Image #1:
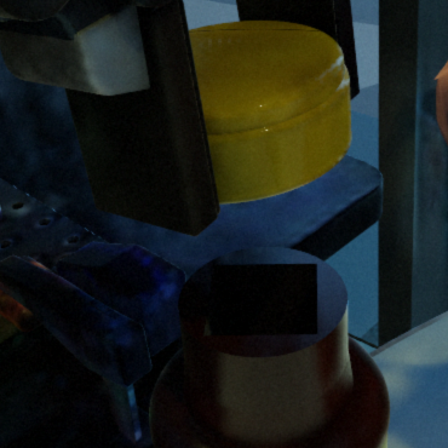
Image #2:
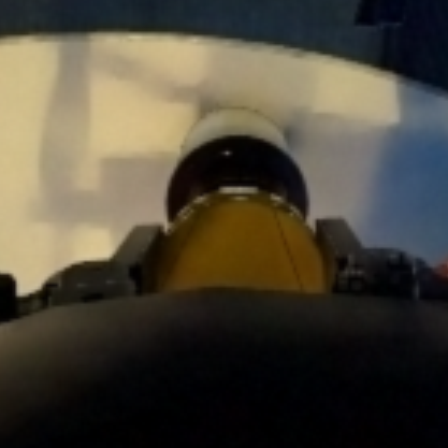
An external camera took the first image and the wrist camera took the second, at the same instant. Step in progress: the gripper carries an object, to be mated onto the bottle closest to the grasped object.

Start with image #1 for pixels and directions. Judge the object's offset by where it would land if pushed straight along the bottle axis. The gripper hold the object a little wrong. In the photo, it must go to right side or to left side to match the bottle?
Right side
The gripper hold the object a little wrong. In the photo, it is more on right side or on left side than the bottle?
Left side
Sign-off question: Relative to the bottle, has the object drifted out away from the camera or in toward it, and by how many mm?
Out away from the camera, 1.1 mm
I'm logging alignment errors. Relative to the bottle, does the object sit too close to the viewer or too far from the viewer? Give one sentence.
It sits too far from the viewer.
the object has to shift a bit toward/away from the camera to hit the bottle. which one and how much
toward, 1.1 mm
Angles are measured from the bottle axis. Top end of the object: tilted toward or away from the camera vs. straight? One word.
away
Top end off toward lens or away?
away
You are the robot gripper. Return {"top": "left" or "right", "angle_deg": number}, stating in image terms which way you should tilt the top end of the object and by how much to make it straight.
{"top": "right", "angle_deg": 4}
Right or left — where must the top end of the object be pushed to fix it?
It must be pushed to the right.
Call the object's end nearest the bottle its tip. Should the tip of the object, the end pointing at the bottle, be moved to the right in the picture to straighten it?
No
